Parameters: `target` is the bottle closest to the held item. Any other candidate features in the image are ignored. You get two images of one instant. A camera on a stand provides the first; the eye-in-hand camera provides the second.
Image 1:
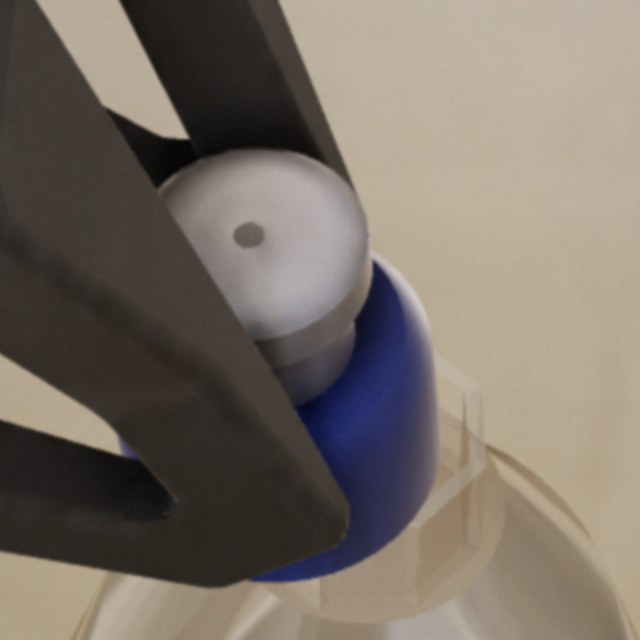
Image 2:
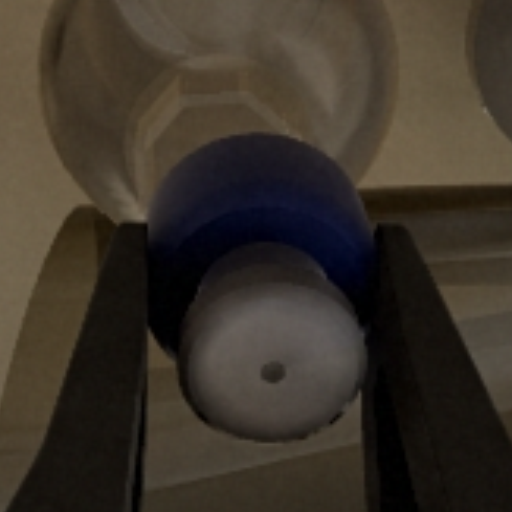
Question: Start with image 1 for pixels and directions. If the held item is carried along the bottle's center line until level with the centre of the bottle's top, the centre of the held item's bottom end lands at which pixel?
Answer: [282, 467]
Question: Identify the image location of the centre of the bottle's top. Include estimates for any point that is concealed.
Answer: [366, 429]
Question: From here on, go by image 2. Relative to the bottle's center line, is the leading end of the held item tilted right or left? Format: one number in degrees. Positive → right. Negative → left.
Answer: -1
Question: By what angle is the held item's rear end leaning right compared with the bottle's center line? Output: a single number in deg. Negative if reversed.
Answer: 1
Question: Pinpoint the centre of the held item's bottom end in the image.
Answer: [255, 238]
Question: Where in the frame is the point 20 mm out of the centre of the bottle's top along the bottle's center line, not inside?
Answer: [220, 232]
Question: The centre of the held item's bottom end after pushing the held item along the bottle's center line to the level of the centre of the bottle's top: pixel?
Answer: [254, 228]
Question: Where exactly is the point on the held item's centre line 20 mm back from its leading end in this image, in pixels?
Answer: [266, 321]
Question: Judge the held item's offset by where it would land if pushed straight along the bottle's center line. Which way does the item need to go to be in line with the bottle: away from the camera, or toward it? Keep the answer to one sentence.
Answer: It needs to go toward the camera.
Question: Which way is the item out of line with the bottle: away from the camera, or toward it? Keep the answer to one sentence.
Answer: It is out of line away from the camera.
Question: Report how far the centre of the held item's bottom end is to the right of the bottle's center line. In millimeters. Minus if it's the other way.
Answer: 3.8
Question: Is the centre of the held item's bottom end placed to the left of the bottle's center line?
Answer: No
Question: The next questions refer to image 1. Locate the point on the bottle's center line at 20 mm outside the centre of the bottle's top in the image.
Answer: [371, 288]
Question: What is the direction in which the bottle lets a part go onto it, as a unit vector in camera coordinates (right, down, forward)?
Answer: [0.00, 0.58, 0.82]
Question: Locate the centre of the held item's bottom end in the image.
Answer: [282, 445]
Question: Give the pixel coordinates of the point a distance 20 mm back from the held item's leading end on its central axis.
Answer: [260, 308]
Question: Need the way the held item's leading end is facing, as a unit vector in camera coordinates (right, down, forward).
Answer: [0.09, 0.56, 0.83]
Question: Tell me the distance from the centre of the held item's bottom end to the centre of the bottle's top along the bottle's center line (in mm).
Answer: 3.3
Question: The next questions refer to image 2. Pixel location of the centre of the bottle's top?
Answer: [219, 174]
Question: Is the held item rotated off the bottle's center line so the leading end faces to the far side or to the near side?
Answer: Near side
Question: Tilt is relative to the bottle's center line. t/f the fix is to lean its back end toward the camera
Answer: true
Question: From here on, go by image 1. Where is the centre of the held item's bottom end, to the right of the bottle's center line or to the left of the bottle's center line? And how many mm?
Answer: 6.9 mm left
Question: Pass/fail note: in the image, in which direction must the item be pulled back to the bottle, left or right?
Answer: Right
